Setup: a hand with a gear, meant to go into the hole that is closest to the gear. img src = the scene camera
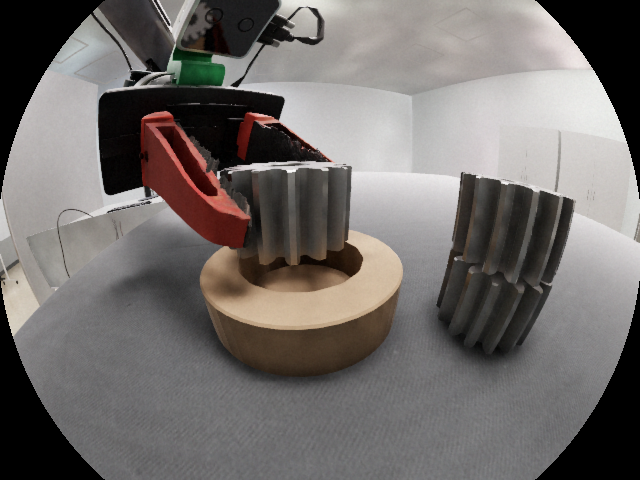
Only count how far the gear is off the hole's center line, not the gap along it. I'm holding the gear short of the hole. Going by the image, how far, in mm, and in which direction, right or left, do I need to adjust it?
4 mm, right
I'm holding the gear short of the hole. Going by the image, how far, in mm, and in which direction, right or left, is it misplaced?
4 mm, left
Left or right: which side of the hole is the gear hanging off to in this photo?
left
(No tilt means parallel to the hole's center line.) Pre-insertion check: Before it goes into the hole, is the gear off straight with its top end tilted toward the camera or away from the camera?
Its top end is tilted 2° toward the camera.
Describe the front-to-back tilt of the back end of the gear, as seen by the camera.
Leaning toward the camera
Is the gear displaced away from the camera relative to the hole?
Yes
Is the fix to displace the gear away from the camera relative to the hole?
No
